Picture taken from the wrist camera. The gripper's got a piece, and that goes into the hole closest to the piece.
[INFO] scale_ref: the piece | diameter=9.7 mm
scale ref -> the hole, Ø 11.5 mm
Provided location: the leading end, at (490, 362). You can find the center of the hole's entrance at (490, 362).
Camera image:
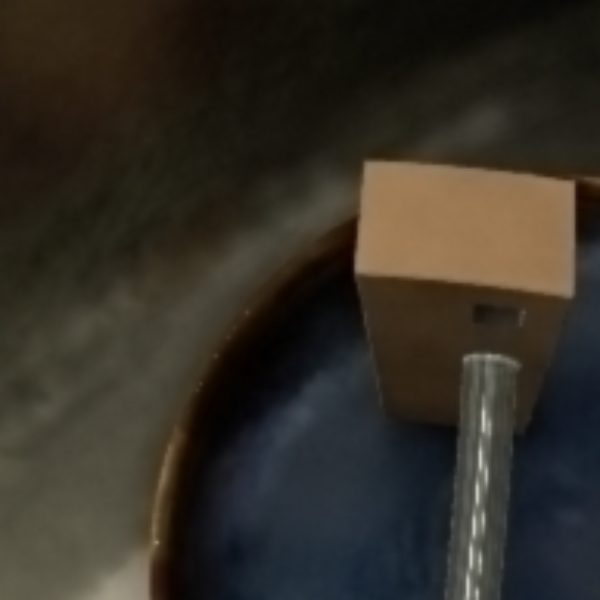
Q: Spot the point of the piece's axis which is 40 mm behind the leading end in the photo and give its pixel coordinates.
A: (474, 569)

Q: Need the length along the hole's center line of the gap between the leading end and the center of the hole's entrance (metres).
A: 0.0028 m

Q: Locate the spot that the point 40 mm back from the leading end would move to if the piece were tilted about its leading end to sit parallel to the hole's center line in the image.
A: (472, 567)

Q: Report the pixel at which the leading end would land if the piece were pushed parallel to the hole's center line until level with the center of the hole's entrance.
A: (491, 348)

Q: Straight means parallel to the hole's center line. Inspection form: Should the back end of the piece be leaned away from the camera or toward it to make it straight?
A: The back end should be leaned 4.3° toward the camera.

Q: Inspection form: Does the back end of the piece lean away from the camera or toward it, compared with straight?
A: The back end leans 4.3° away from the camera.

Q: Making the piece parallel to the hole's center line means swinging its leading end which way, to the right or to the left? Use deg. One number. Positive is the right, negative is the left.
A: 0.7

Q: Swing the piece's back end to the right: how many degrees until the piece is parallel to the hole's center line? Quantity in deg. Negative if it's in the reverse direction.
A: -0.7

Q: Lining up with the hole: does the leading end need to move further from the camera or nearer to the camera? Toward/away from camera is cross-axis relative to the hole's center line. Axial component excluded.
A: further
